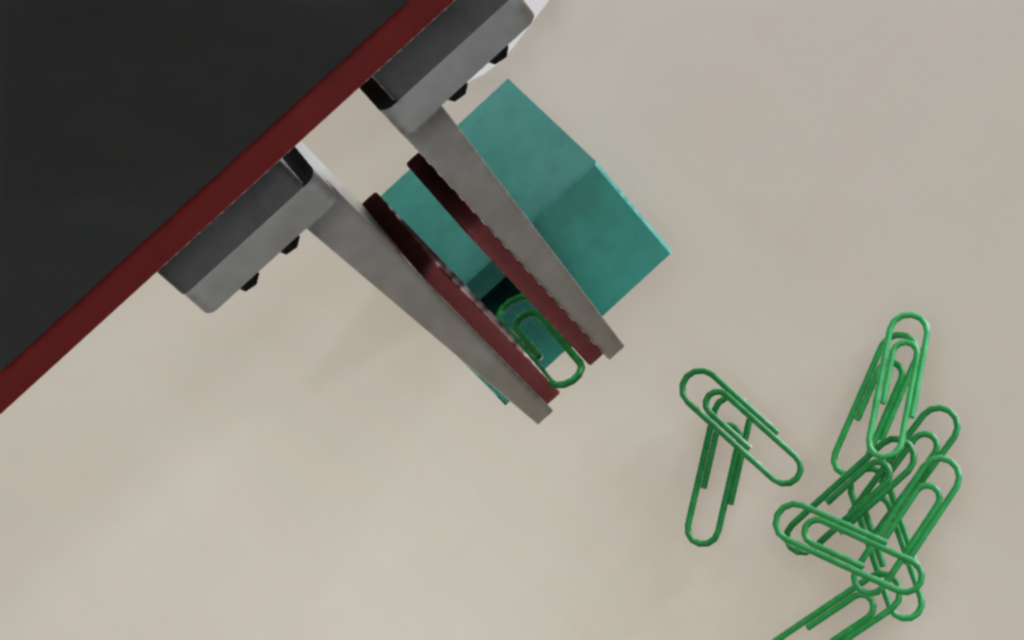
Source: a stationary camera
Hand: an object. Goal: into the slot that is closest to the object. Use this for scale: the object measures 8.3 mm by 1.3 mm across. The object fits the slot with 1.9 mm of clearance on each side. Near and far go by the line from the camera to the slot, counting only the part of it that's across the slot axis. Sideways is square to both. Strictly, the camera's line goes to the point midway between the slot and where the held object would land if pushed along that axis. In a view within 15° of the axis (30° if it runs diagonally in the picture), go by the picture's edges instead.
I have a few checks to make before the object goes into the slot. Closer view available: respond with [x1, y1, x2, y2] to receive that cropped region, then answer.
[380, 250, 560, 430]
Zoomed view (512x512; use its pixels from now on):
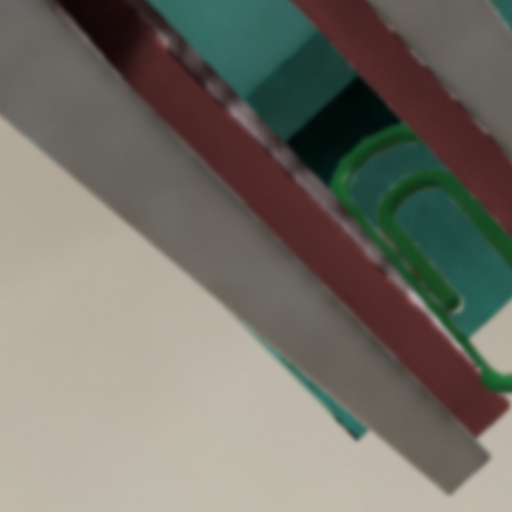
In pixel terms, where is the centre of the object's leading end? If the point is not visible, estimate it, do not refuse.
[364, 143]
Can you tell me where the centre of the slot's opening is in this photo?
[325, 149]
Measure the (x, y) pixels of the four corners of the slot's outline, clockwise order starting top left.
[232, 191], [373, 60], [417, 107], [276, 236]
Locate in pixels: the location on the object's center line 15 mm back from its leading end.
[459, 253]
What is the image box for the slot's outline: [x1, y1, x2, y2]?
[232, 60, 417, 236]
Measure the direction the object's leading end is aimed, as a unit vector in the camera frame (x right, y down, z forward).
[-0.38, -0.45, 0.81]
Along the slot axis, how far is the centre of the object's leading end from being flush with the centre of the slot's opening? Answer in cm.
0.2 cm
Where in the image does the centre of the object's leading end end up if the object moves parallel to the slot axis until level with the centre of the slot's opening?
[349, 126]
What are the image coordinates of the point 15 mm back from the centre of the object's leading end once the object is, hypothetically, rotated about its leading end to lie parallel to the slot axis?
[465, 256]
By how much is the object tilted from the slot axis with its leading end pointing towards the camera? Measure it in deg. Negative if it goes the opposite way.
-2
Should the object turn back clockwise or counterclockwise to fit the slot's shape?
counterclockwise
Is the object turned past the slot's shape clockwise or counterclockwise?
clockwise
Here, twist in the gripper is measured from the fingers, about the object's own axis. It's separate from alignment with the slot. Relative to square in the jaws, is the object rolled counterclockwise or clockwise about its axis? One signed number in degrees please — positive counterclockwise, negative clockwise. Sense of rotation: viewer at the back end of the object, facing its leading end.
-10
